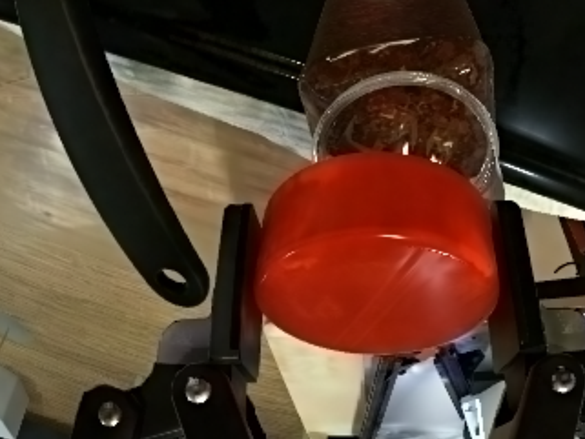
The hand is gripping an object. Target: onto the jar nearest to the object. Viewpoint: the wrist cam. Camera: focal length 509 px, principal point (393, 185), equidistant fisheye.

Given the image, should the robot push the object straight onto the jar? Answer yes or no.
No. Tilt the object's rear end 8 degrees toward the viewer, pivoting on its leading end. Move the object 8 mm to the right and 2 mm toward the viewer. Then push it straight on.
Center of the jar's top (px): (407, 207)
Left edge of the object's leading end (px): (264, 233)
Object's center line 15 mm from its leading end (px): (376, 283)
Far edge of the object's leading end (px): (379, 289)
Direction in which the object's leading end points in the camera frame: [-0.02, -0.74, 0.67]
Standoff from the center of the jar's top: 7 mm
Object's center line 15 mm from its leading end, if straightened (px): (375, 278)
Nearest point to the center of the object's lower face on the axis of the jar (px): (408, 226)
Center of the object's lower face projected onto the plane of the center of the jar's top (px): (376, 212)
